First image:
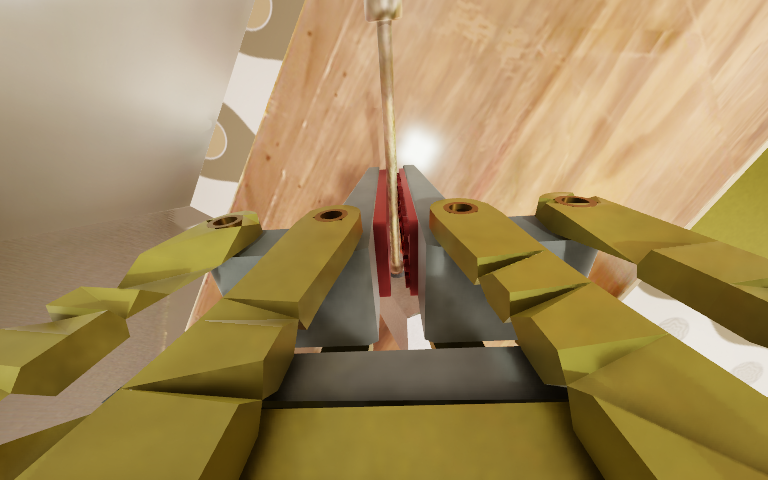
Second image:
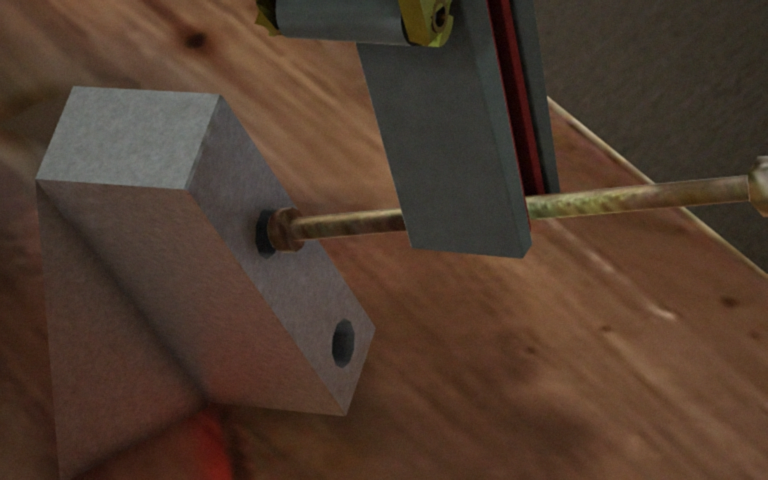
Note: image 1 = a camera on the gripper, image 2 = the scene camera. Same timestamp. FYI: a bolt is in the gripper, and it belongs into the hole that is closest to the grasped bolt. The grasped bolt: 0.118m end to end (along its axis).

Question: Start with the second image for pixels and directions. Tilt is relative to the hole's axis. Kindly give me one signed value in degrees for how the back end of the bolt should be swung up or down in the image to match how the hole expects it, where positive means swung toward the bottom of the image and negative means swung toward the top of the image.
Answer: +8°

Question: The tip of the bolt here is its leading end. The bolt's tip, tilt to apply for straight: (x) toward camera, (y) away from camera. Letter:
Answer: x

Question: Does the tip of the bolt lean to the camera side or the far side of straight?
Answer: It leans to the far side, by 6°.
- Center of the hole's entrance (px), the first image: (397, 272)
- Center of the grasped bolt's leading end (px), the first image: (396, 269)
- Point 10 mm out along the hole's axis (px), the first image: (396, 257)
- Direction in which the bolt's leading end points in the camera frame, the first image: [0.07, 0.77, 0.63]
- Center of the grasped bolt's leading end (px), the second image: (277, 231)
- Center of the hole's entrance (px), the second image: (267, 232)
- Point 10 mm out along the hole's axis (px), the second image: (313, 236)
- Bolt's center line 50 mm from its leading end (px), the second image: (498, 210)
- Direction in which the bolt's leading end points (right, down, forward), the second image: [-0.84, 0.07, 0.53]
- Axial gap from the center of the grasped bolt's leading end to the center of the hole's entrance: 1.9 mm
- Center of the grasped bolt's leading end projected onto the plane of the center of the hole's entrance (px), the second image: (268, 230)
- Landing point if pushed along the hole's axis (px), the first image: (396, 272)
